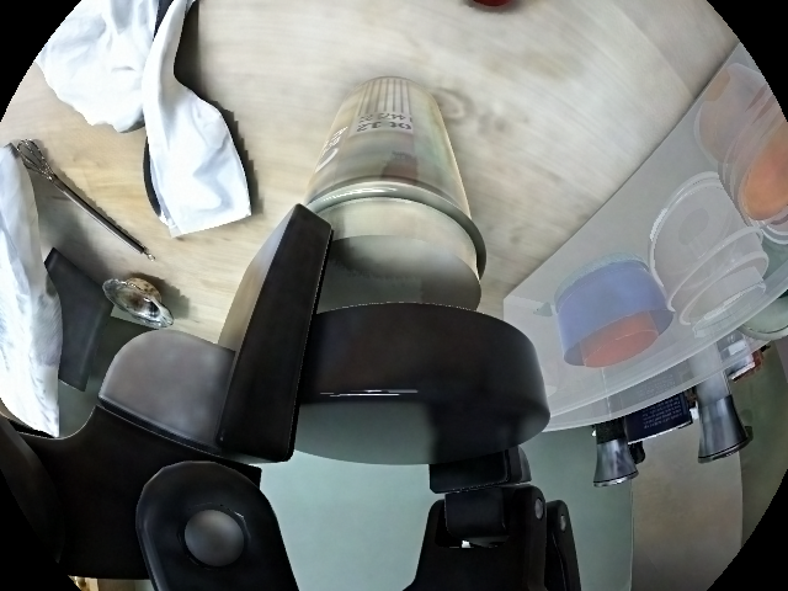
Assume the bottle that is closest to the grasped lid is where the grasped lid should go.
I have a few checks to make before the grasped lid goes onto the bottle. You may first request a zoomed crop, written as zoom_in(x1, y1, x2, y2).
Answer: zoom_in(180, 80, 590, 490)
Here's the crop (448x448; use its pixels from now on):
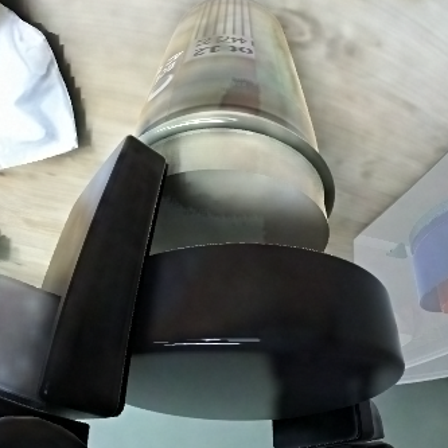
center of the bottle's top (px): (220, 246)
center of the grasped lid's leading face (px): (241, 334)
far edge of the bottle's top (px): (221, 290)
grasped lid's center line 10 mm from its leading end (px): (240, 392)
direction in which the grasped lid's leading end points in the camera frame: [0.01, -0.76, 0.65]
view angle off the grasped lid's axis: 67.3°
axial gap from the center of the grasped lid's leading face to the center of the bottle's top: 20 mm
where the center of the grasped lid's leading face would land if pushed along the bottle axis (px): (240, 236)
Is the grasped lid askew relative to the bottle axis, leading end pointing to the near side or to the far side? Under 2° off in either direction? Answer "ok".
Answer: far side
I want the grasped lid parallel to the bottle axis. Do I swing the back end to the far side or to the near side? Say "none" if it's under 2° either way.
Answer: far side
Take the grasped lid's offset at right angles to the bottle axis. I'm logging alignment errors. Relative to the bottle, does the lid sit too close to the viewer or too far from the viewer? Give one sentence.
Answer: It sits too close to the viewer.
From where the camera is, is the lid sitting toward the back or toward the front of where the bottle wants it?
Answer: front
